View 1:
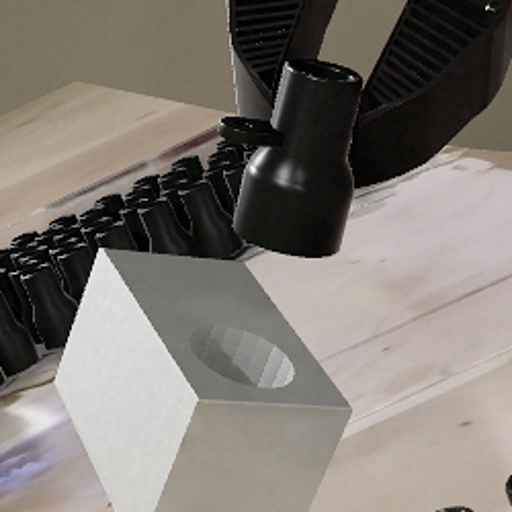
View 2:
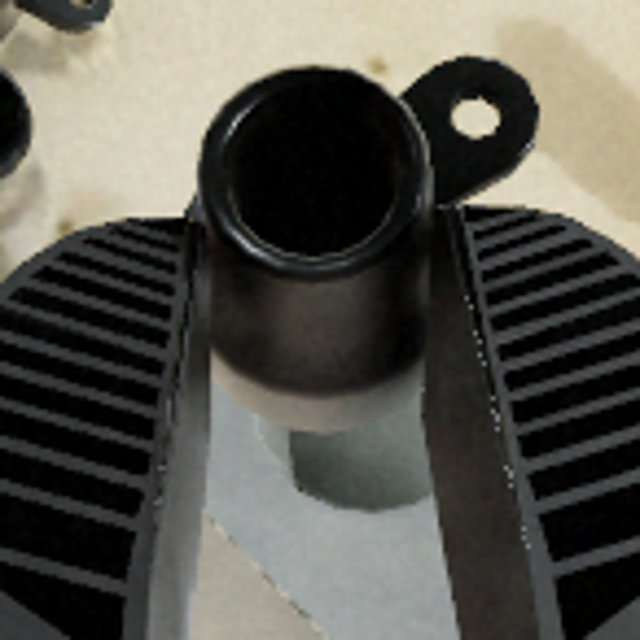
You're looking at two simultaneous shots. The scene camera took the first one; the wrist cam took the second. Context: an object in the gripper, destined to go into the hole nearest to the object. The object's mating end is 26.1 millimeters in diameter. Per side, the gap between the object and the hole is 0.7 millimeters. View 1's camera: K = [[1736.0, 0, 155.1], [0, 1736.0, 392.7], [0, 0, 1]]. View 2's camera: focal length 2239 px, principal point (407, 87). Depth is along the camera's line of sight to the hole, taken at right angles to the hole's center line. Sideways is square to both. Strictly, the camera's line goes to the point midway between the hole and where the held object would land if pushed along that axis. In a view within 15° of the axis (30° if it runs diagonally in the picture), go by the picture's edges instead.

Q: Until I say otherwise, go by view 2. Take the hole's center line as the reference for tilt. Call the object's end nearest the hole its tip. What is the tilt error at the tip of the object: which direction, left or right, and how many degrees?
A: Left, 6°
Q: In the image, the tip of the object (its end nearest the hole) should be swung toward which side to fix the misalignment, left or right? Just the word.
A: right
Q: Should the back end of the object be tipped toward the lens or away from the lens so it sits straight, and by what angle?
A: Away from the lens, 7°
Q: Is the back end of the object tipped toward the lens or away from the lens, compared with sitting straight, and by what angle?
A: Toward the lens, 7°
